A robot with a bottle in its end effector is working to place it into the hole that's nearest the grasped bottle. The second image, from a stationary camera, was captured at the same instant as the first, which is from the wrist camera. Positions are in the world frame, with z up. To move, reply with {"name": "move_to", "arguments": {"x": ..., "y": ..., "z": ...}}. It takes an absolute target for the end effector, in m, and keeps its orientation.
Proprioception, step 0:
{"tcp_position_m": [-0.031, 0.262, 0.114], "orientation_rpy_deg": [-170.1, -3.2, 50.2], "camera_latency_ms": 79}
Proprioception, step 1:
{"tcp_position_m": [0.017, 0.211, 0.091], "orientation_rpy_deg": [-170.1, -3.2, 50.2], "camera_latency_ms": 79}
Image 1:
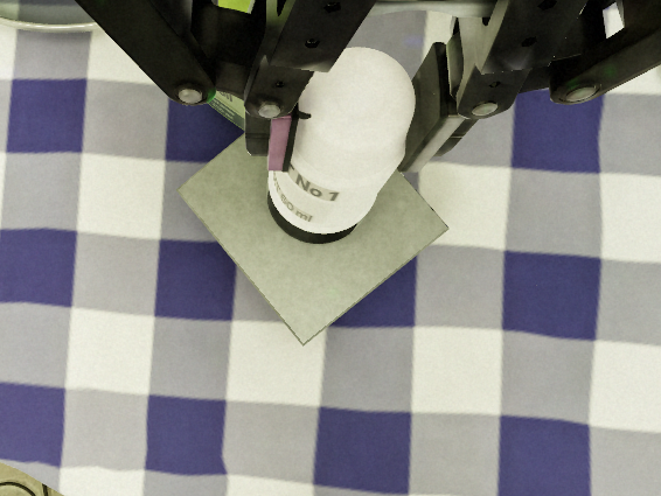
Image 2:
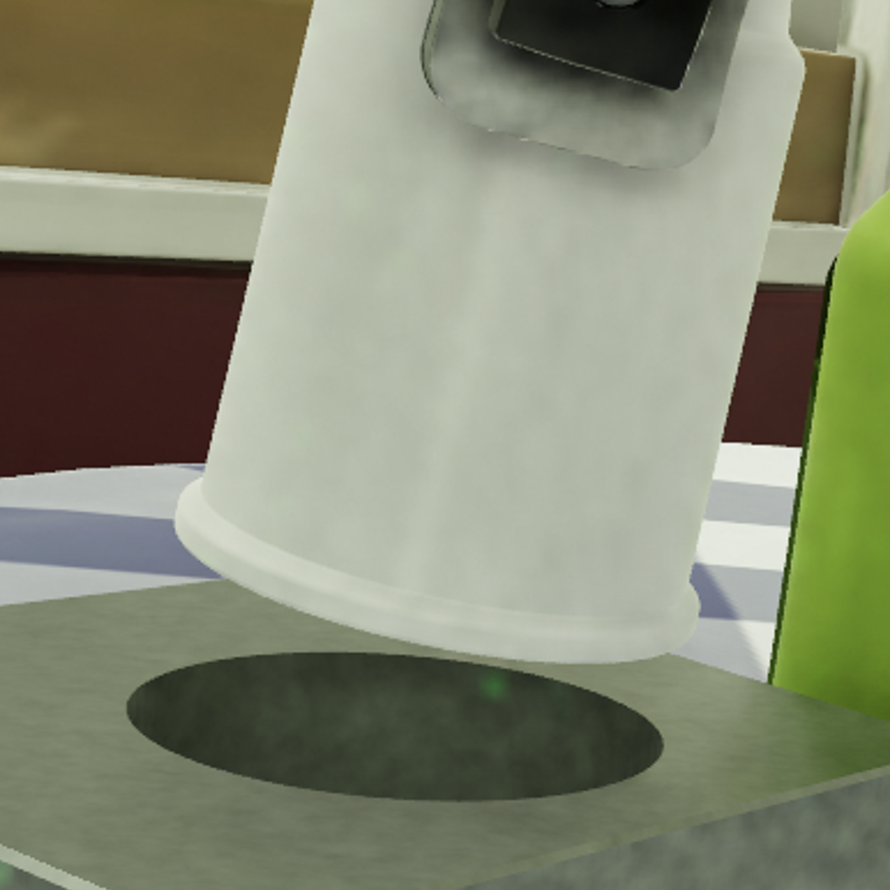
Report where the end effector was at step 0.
[-0.031, 0.262, 0.114]

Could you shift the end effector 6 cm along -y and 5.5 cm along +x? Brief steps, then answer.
Now at [0.017, 0.211, 0.091]
Move by [0.055, -0.060, 0.000]
x: 0.017 + 0.055 = 0.072
y: 0.211 - 0.060 = 0.151
z: 0.091 + 0.000 = 0.091
=> {"name": "move_to", "arguments": {"x": 0.072, "y": 0.151, "z": 0.091}}

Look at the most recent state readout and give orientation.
[-170.1, -3.2, 50.2]
